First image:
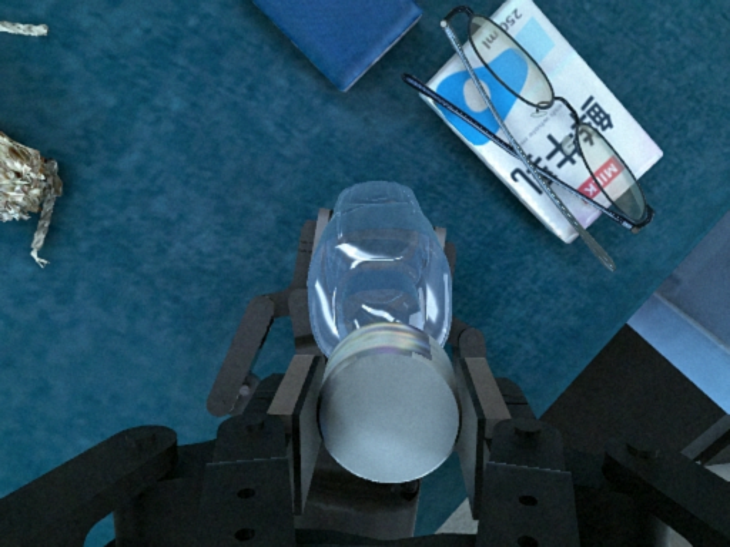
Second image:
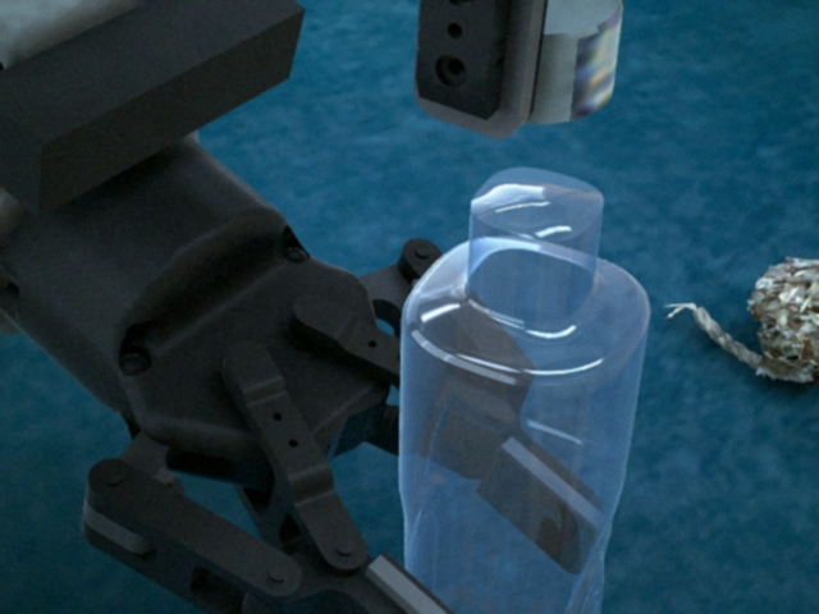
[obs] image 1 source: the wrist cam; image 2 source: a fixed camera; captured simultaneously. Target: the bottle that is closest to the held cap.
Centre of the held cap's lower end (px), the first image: (389, 384)
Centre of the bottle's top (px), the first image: (380, 331)
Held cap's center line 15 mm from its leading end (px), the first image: (389, 413)
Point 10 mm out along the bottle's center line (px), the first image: (381, 344)
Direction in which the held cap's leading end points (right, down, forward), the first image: [0.04, -0.27, 0.96]
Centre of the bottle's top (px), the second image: (537, 202)
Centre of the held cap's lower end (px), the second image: (525, 82)
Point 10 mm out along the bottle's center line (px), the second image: (540, 161)
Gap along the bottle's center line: 28.4 mm
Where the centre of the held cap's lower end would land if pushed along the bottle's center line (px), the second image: (517, 201)
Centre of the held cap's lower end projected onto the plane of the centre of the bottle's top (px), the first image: (387, 342)

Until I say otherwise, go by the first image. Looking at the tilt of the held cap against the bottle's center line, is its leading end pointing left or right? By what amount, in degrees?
Right, 1.2°

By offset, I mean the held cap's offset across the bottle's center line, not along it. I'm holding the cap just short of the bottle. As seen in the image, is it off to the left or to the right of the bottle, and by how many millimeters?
To the right, 1.8 mm

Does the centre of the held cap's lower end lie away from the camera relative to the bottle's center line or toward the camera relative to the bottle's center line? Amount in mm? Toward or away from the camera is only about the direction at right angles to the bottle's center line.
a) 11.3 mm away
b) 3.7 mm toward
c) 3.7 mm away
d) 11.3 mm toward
c
